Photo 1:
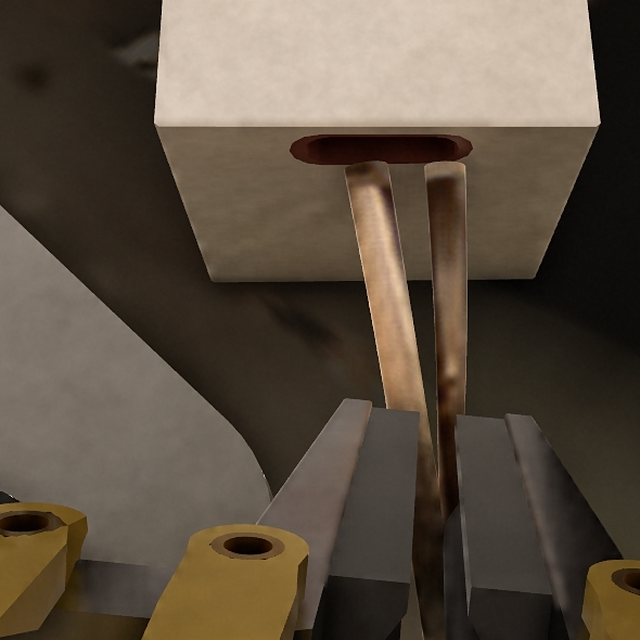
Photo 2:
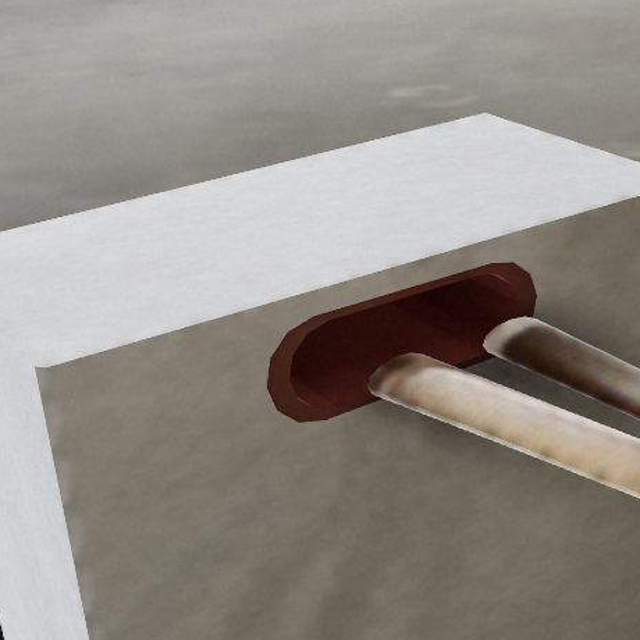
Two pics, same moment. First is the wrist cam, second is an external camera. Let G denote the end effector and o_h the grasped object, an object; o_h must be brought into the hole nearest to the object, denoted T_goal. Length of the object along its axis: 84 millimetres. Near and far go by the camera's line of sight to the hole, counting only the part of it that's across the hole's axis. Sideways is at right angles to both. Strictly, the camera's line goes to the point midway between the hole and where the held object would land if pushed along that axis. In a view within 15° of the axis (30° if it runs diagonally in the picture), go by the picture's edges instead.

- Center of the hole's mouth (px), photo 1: [381, 150]
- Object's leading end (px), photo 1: [404, 163]
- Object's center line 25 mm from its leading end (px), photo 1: [417, 289]
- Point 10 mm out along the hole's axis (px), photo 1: [382, 200]
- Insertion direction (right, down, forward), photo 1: [-0.04, -0.93, 0.37]
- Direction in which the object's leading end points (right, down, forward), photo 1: [-0.10, -0.91, 0.40]
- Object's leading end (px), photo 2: [450, 353]
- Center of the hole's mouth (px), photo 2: [407, 341]
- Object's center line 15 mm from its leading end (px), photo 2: [543, 393]
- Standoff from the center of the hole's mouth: 1.6 mm
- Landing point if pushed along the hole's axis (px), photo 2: [442, 349]
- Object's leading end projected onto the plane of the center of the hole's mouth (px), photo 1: [404, 155]

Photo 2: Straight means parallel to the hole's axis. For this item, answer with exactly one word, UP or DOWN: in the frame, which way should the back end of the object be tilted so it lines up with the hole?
DOWN

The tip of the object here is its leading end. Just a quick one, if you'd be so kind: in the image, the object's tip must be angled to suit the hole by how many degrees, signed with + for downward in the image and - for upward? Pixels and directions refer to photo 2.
-4°

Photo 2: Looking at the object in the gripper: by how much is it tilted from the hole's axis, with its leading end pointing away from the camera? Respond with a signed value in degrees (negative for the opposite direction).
-1

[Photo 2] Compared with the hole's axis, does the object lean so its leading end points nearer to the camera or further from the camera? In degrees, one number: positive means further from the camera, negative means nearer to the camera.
-1

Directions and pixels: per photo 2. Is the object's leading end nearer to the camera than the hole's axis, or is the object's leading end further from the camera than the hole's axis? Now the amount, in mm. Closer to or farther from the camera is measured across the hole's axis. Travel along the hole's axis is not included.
Further, 4.5 mm

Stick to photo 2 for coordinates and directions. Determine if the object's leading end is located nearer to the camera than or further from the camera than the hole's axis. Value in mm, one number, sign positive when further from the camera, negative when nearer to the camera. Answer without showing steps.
4.5
